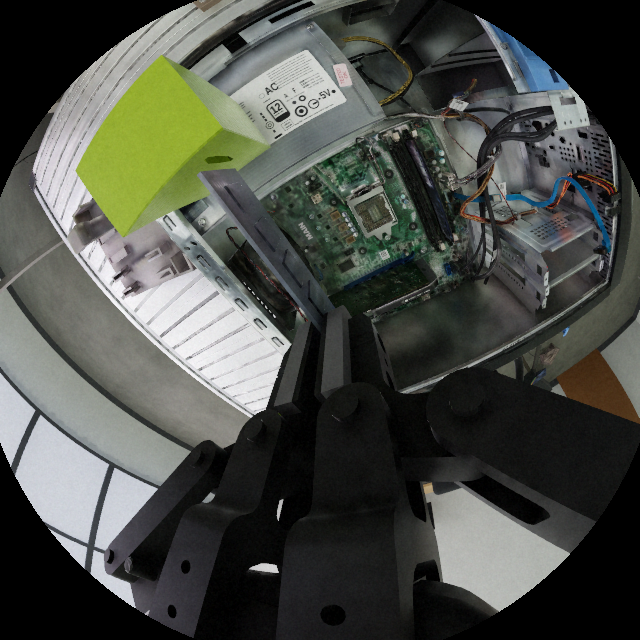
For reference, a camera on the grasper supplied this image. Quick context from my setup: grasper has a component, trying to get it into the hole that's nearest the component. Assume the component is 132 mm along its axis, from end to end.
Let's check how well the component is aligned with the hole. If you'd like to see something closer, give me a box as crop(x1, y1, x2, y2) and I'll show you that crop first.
crop(30, 20, 380, 370)
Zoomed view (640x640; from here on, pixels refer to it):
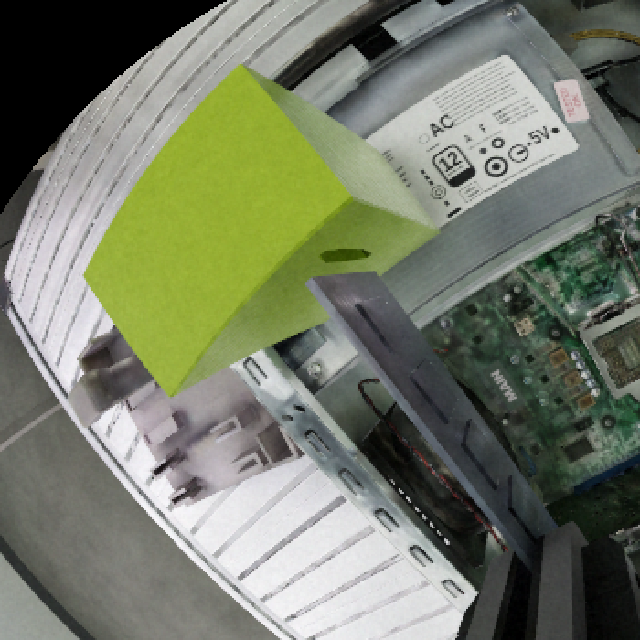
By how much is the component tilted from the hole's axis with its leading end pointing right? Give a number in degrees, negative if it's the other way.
1
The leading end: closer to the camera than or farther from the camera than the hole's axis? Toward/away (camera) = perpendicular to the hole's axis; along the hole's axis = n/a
closer
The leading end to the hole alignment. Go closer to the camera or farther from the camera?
farther
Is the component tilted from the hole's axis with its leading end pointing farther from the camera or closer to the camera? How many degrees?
0°
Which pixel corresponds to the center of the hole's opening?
(348, 255)
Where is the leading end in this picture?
(346, 275)
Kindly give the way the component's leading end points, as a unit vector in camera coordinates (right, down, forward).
[-0.51, -0.67, -0.54]
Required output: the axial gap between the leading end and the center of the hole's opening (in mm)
8.4
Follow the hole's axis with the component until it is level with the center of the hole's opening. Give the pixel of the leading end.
(317, 238)
